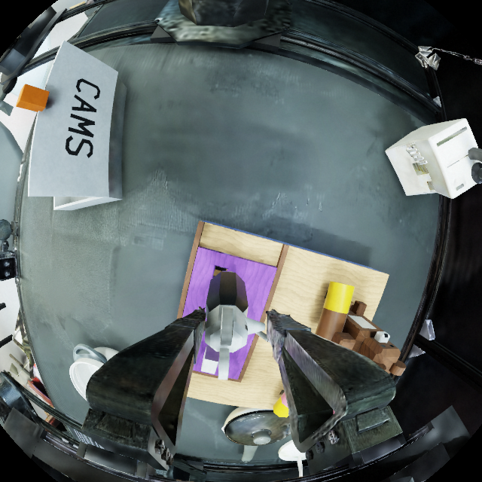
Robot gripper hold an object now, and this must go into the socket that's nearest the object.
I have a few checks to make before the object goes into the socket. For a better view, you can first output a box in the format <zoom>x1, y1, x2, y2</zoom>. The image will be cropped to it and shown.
<zoom>170, 230, 270, 330</zoom>
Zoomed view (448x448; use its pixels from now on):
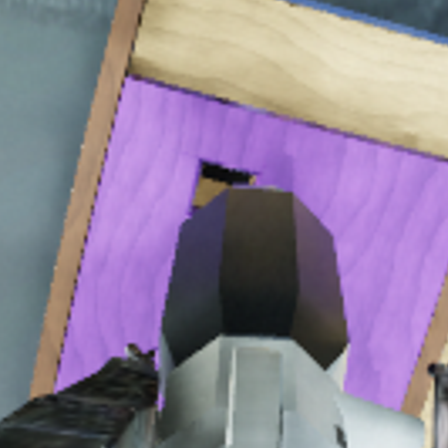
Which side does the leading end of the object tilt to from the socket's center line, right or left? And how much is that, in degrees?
1° left
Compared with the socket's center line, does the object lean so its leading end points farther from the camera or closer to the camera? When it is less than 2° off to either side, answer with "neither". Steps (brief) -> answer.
If it were straight, the object would be seen about 15° from end-on
It's seen about 24° from end-on
Its tail end leans 24 - 15 = 9° farther from the camera, so its leading end points closer to the camera
=> Closer
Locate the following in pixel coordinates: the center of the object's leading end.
(256, 201)
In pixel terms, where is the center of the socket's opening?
(222, 195)
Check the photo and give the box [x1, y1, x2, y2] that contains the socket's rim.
[187, 160, 258, 229]
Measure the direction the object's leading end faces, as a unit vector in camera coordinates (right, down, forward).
[-0.05, -0.25, 0.97]
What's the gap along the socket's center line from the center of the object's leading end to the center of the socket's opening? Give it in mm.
Unclear at this size: probably 0 to 16 mm. A closer look would settle it.
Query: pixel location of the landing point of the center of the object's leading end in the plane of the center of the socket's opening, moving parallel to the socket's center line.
(256, 197)
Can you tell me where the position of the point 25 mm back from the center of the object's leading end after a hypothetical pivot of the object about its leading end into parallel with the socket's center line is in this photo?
(254, 240)
